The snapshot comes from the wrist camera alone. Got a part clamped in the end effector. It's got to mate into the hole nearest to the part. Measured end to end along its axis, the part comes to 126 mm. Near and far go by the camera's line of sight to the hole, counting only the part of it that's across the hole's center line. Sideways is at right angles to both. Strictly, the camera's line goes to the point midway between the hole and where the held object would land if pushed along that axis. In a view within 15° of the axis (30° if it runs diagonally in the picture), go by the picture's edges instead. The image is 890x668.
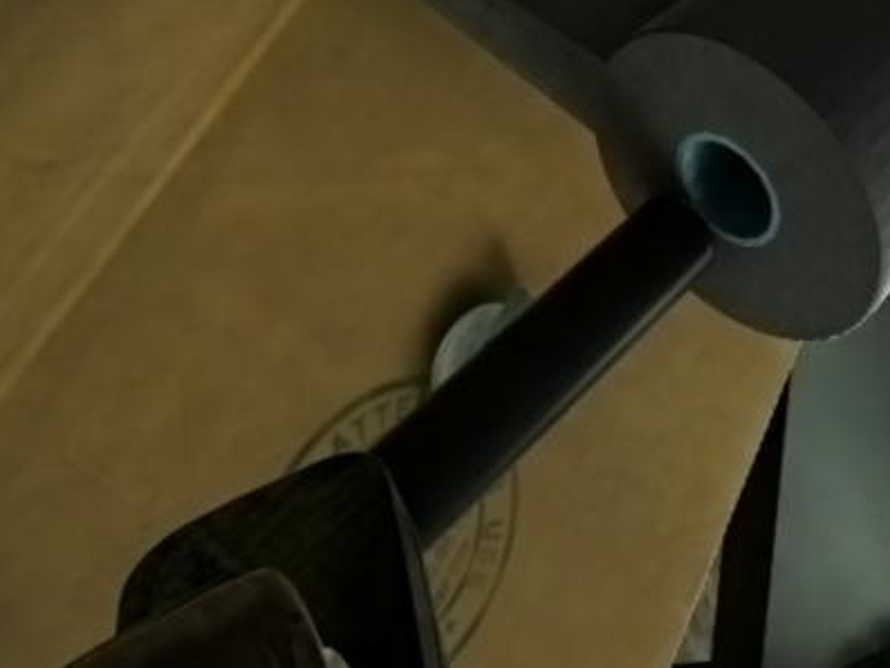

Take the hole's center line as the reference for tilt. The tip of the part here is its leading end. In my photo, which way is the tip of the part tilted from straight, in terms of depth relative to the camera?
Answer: Toward the camera
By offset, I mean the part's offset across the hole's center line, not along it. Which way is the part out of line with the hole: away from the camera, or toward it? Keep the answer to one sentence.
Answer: It is out of line away from the camera.
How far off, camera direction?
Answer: 8.6 mm too far from the camera.
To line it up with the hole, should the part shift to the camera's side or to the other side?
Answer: the camera's side
